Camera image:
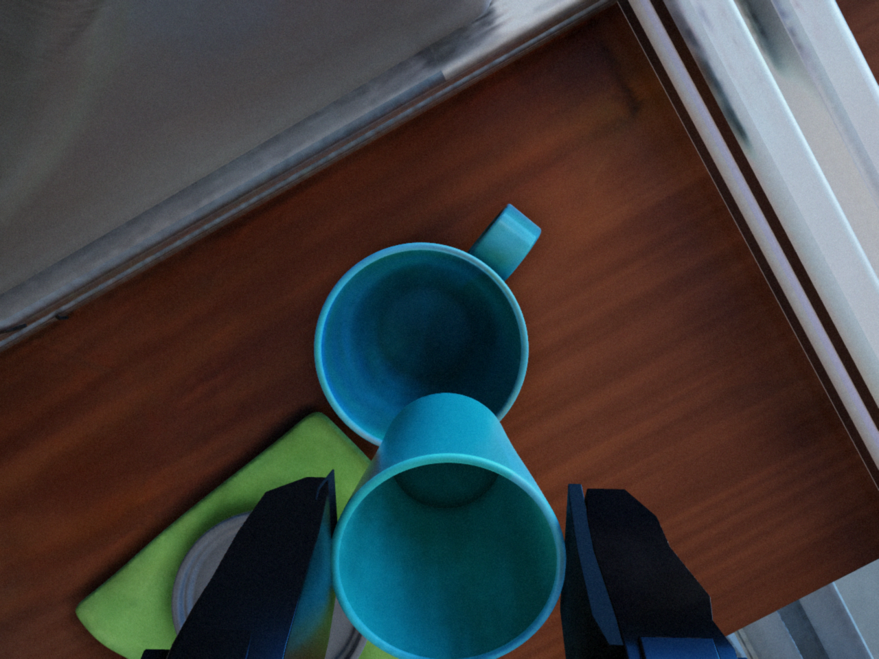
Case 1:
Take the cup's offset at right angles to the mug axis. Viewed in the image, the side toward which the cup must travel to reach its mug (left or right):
Left
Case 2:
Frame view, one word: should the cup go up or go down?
up
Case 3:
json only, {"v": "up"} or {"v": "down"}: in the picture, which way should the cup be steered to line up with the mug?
{"v": "up"}
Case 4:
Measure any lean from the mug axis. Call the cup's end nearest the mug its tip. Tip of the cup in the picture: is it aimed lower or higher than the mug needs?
higher
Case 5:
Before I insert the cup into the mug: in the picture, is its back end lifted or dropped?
Dropped
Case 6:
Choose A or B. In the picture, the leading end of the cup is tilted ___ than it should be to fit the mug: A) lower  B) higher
B
